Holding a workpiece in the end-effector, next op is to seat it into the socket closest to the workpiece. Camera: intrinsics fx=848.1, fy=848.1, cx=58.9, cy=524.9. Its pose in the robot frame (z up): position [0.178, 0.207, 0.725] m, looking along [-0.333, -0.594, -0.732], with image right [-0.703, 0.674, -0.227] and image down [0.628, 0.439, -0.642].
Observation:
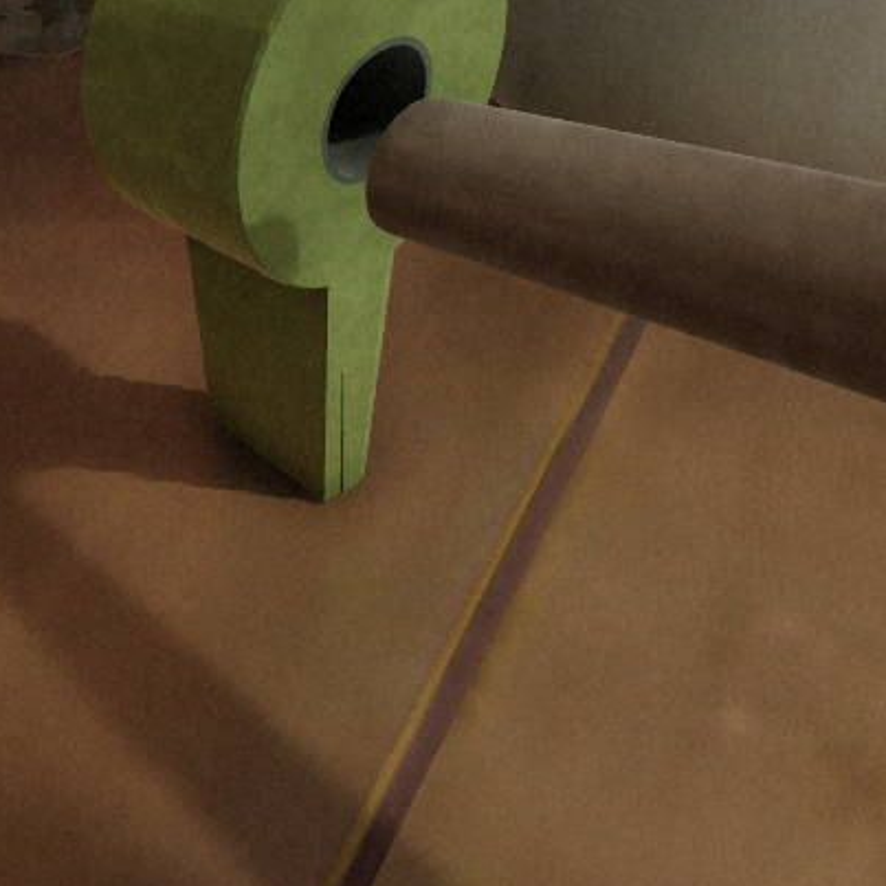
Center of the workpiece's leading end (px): [393, 161]
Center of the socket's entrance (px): [377, 112]
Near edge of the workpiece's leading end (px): [359, 151]
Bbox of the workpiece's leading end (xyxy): [352, 95, 433, 223]
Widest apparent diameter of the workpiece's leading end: 136 px
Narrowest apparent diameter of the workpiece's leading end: 67 px
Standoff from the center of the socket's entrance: 10.4 mm
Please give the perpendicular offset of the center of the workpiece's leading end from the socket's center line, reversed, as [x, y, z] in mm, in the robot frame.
[-8.9, 1.7, -1.9]
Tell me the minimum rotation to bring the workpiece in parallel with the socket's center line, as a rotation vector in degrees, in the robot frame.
[-1, 0, -4]
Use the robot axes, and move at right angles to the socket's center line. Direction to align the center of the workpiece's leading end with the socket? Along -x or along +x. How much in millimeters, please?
-x, 8.9 mm
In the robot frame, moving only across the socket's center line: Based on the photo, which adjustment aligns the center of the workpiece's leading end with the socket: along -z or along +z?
-z
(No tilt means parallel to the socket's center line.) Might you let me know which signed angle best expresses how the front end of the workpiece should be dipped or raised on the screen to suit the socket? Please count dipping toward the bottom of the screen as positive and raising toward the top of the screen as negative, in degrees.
-3°
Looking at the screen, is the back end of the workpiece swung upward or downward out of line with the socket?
upward
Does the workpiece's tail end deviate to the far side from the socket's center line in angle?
Yes
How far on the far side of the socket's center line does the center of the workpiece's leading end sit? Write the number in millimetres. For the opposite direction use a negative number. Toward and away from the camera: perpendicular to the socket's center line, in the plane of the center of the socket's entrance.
-8.6
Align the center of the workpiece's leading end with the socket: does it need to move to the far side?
Yes
